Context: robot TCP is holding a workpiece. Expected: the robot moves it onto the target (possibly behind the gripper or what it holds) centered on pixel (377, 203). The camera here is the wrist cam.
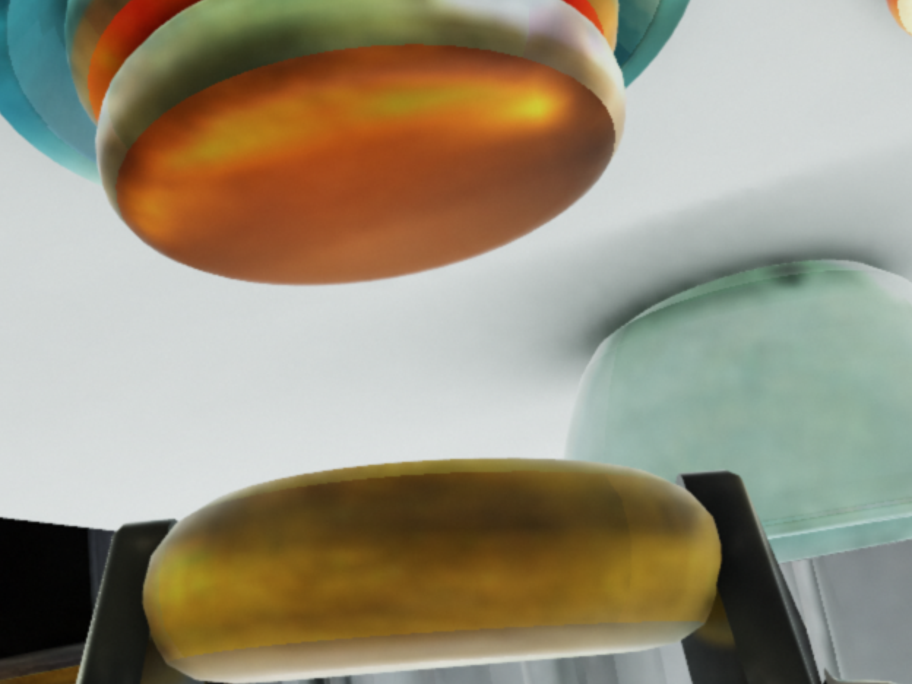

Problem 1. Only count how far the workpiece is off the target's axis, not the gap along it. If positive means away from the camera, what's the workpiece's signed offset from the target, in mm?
-1.6 mm
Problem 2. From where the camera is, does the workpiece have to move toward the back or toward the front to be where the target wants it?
back
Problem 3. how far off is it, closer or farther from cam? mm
closer, 1.6 mm
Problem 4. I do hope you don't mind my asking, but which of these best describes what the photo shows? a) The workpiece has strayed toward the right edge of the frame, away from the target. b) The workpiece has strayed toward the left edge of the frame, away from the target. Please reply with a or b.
a
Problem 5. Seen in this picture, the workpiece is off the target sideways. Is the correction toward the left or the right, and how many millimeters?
Toward the left, 0.8 mm
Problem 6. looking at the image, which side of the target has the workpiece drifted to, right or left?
right
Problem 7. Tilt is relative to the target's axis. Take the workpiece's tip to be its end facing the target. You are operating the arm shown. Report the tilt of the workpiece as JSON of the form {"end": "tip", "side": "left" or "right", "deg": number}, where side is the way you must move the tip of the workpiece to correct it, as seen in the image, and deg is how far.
{"end": "tip", "side": "left", "deg": 5}
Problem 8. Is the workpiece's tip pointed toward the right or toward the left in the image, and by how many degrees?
Toward the right, 5°
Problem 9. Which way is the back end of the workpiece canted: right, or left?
It's canted left.
